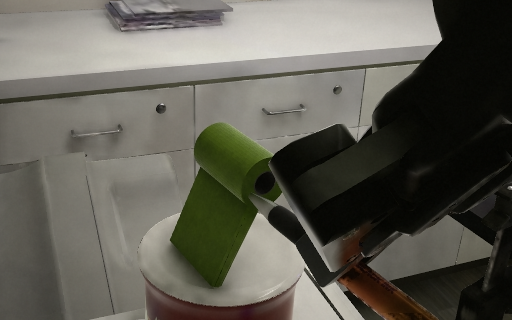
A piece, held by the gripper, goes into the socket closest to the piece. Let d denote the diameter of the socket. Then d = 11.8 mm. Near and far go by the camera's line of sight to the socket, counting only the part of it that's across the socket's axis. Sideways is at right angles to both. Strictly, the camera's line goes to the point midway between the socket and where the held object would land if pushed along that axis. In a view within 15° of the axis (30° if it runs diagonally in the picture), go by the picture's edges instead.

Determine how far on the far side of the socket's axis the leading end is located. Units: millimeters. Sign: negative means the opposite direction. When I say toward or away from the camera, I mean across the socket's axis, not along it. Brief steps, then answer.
Leading end at (251, 195), socket at (265, 183)
Gap along the axis ≈ 1.7 mm
Pushed straight in, it lands at (249, 193)
Its miss has a component of 6.0 px nearer to the camera
Scale that way ≈ 1.48 px/mm
Offset = 6.0 / 1.48 = 4.1 mm
Answer: -4.1

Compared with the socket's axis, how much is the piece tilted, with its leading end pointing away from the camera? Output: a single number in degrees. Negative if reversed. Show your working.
Leading end at (251, 195)
50 mm back along its center line: (321, 249)
If it were straight, that would be at (316, 247)
The difference has a component of 5.0 px further from the camera
At about 1.47 px/mm, that's 5.0 / 1.47 = 3.4 mm
Its tail end leans asin(3.4 / 50) = 4° that way, so its leading end points nearer to the camera
Answer: -4
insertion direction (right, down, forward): [-0.55, -0.40, 0.73]
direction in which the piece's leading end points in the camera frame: [-0.60, -0.42, 0.69]
